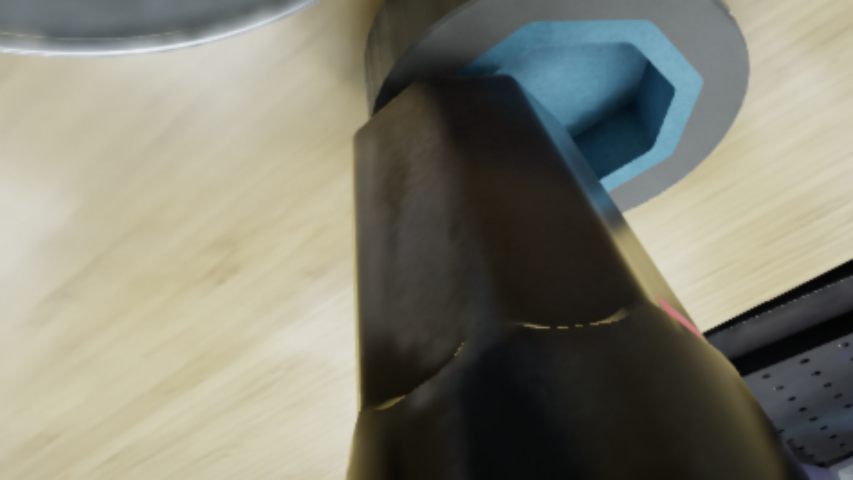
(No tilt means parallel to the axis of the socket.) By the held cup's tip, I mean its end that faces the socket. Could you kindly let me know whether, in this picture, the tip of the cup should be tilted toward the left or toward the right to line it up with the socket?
The tip should be tilted toward the right.
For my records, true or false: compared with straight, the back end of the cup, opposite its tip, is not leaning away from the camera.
True
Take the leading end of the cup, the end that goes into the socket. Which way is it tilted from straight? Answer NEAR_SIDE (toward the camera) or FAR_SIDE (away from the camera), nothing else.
FAR_SIDE
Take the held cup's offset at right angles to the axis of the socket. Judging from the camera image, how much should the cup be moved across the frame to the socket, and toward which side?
28 mm toward the right
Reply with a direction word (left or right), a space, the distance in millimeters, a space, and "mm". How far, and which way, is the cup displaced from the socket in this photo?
left 28 mm
